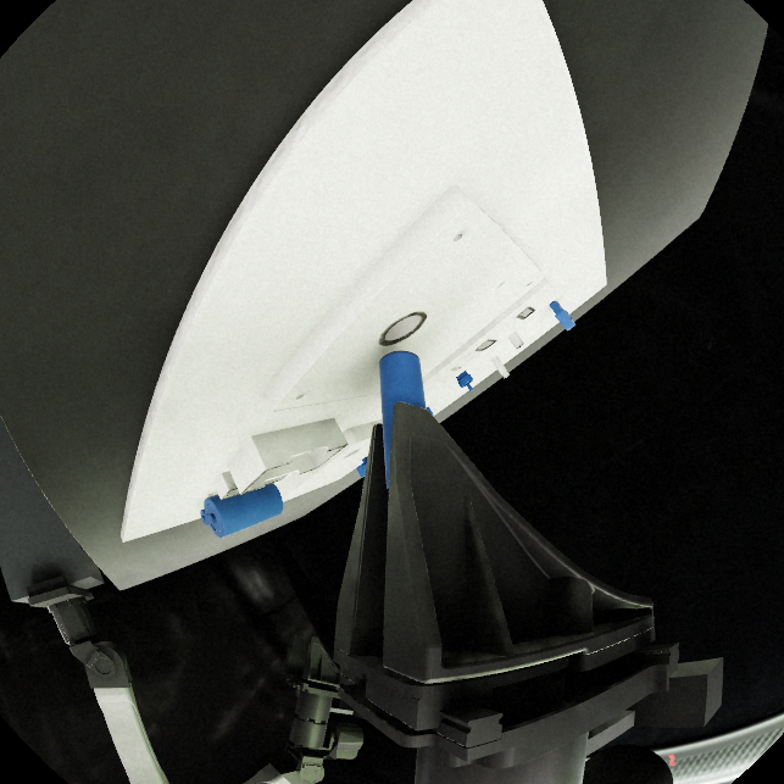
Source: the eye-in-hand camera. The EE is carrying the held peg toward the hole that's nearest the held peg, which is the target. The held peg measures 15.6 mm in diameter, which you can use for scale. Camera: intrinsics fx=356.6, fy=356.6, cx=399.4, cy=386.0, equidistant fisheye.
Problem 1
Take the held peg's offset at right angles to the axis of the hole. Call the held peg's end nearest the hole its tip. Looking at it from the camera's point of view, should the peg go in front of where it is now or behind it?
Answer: behind

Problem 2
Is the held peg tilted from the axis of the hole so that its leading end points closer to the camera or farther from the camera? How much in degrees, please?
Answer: farther, 20.4°

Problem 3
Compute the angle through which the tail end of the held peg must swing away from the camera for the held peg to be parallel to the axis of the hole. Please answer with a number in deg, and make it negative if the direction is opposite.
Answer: +20.4

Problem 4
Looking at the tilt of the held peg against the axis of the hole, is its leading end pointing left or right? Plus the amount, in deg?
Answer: right, 21.0°

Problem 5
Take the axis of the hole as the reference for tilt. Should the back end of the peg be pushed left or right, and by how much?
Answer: Right, 21.0°

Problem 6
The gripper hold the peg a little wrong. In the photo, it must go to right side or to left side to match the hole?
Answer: Right side

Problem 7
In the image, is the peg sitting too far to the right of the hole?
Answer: No
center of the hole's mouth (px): (403, 329)
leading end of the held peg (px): (399, 361)
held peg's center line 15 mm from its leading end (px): (402, 396)
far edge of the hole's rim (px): (407, 335)
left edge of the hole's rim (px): (385, 340)
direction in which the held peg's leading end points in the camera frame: [-0.08, -0.86, 0.50]
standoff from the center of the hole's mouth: 12.2 mm
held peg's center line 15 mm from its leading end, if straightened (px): (419, 394)
